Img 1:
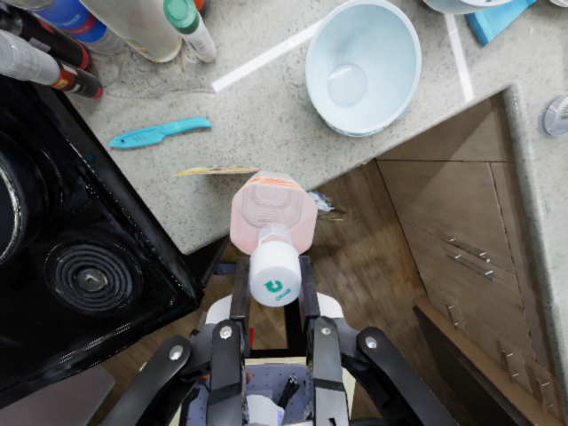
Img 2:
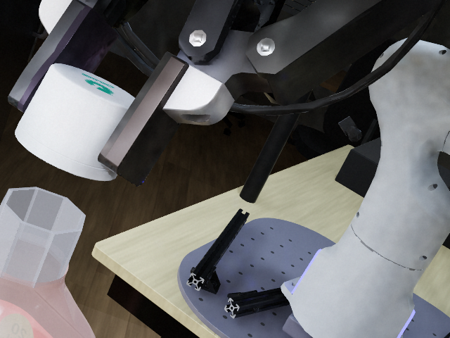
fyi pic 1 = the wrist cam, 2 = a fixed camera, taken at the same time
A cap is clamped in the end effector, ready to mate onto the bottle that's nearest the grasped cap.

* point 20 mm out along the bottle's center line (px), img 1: (275, 262)
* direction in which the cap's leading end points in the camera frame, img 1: [-0.06, -0.38, 0.92]
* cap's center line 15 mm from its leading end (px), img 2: (87, 110)
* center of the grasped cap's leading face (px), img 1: (274, 262)
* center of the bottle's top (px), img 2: (44, 209)
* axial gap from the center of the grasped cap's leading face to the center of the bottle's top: 20.4 mm
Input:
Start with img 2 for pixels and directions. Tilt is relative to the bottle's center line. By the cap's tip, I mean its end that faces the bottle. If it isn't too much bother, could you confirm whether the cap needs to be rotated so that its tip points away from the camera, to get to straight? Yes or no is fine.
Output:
Yes
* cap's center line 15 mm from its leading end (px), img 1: (275, 277)
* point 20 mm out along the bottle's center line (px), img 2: (65, 154)
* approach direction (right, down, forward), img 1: [-0.06, -0.26, 0.96]
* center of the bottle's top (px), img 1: (274, 249)
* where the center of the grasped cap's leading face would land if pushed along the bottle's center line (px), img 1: (274, 249)
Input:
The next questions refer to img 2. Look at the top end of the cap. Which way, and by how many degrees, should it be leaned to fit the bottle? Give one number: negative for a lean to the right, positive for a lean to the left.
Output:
+4°
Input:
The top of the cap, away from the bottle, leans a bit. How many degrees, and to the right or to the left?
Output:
4° to the right
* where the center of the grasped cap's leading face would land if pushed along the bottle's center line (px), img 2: (45, 209)
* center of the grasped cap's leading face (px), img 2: (67, 154)
